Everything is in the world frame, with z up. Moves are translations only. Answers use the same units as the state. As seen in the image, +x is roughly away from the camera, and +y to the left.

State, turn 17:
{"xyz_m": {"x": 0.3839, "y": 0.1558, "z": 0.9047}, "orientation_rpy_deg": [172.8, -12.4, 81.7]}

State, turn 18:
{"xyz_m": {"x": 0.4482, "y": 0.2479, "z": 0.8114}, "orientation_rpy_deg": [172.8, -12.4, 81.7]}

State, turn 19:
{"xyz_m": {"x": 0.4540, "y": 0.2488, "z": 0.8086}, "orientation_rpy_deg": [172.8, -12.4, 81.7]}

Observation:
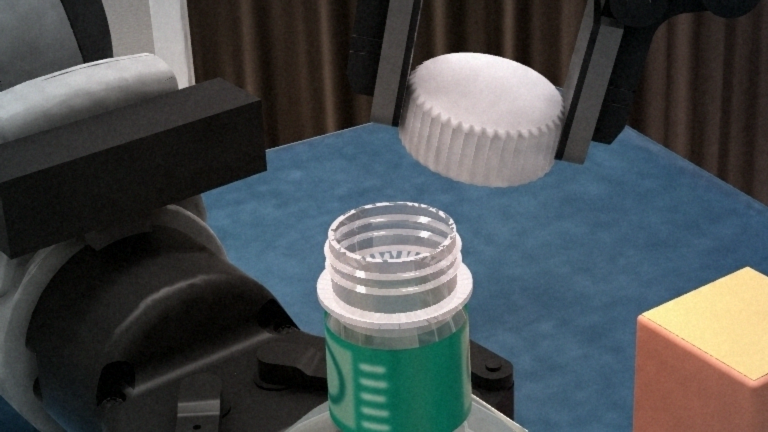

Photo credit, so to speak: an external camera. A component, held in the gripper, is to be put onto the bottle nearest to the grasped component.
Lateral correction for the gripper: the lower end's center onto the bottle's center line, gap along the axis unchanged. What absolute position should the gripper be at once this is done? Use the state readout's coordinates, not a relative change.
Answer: {"x": 0.4552, "y": 0.2690, "z": 0.8086}
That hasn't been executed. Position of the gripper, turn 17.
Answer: {"x": 0.3839, "y": 0.1558, "z": 0.9047}
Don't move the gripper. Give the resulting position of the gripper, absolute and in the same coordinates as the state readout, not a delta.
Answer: {"x": 0.4540, "y": 0.2488, "z": 0.8086}
